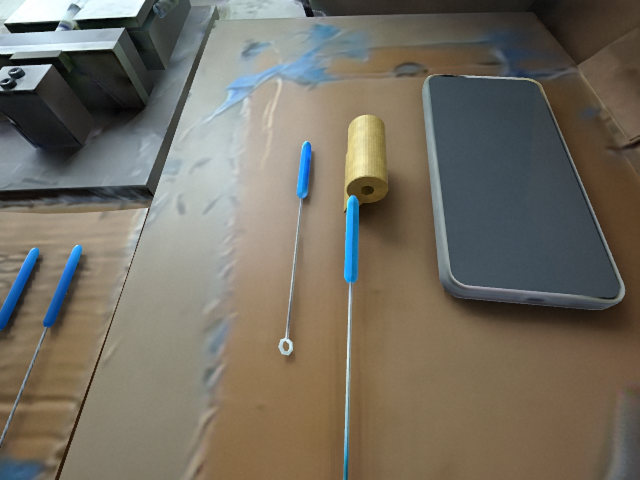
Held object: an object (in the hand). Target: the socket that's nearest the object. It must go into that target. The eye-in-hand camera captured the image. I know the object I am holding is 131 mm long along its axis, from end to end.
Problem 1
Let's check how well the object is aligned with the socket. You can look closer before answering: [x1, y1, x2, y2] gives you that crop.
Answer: [290, 160, 390, 260]
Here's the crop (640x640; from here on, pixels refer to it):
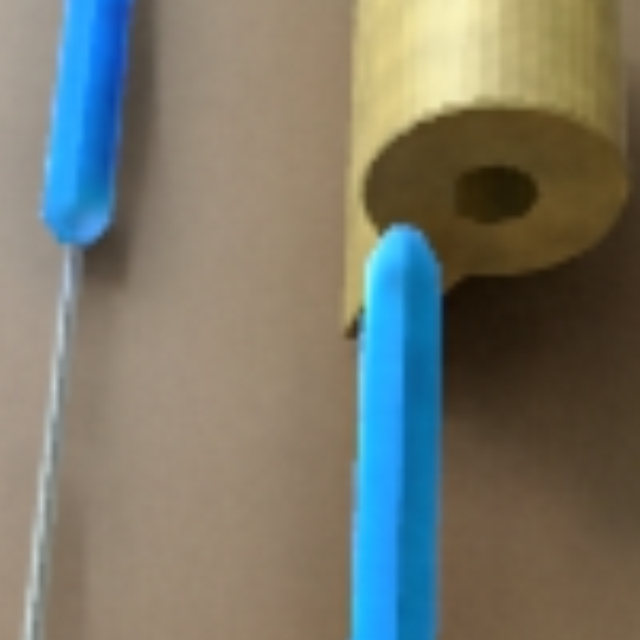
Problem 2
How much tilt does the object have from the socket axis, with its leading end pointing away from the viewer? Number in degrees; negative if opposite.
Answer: -3
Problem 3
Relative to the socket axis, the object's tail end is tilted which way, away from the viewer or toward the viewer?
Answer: away
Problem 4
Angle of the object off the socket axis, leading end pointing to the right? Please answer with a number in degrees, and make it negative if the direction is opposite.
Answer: 0
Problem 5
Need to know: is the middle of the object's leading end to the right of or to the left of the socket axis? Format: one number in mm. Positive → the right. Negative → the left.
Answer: -6.9
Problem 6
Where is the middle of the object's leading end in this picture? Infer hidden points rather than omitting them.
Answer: [404, 236]
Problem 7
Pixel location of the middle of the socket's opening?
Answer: [493, 195]
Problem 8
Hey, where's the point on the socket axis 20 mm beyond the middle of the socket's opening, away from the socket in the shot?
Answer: [494, 405]
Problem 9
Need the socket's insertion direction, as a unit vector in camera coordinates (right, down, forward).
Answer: [0.07, -0.85, 0.52]
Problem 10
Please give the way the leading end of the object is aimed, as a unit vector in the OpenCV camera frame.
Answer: [0.07, -0.88, 0.47]
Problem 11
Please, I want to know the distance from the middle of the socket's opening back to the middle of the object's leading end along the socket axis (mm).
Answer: 4.4
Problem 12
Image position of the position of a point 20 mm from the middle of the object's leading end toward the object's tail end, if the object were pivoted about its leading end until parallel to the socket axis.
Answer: [399, 452]
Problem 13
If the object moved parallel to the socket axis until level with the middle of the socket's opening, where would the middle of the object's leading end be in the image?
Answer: [404, 192]
